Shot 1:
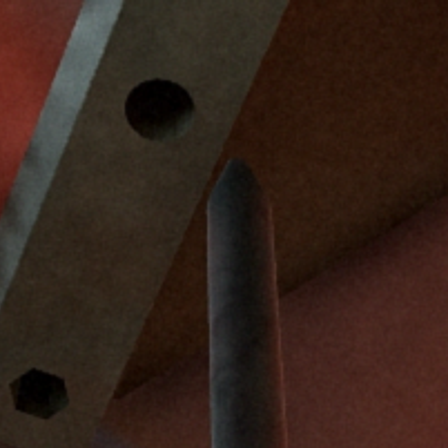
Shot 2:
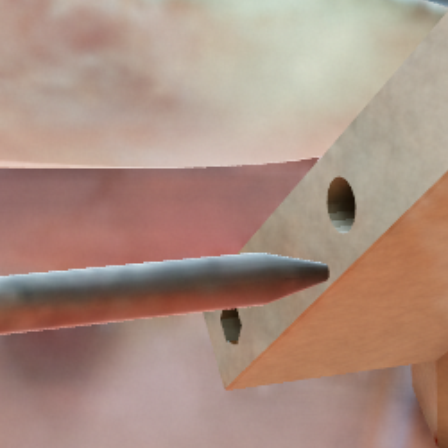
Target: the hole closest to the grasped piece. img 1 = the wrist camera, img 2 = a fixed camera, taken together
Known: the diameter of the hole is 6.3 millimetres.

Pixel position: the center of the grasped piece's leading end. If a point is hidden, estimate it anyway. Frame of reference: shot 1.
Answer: [237, 167]
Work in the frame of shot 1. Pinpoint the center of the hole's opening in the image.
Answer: [160, 110]
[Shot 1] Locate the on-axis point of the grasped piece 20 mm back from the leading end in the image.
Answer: [238, 276]
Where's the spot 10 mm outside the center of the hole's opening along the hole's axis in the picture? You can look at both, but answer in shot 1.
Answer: [154, 166]
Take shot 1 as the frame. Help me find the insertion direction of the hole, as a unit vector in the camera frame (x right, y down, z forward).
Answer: [-0.06, -0.66, 0.75]
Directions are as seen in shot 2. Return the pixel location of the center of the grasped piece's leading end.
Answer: [324, 272]
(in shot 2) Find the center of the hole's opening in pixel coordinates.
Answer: [341, 205]
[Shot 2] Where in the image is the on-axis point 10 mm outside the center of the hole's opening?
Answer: [260, 212]
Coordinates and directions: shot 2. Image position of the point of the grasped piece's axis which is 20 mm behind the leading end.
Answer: [158, 287]
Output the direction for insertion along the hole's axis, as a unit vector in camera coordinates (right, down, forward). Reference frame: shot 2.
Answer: [0.90, -0.09, 0.43]
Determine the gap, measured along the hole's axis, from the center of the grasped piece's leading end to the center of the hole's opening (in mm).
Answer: 4
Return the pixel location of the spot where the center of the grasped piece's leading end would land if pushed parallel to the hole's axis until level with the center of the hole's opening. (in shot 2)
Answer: [360, 268]
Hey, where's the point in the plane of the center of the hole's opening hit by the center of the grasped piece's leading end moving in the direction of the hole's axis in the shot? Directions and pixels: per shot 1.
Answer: [238, 142]
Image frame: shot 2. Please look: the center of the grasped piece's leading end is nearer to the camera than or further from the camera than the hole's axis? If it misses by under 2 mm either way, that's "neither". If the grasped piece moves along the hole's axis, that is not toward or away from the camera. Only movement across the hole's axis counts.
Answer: nearer
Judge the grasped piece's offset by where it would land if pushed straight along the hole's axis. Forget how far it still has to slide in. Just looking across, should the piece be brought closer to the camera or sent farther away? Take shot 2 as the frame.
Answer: farther away
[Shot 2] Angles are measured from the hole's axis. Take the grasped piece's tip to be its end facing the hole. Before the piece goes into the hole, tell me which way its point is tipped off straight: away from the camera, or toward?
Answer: Away
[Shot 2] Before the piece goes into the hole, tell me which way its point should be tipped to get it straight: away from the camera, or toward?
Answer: Toward
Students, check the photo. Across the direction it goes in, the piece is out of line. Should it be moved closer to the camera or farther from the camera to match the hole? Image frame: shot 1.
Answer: Closer
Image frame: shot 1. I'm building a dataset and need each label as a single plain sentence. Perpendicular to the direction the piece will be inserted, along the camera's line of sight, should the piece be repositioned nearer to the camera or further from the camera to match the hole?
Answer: It should be repositioned nearer to the camera.
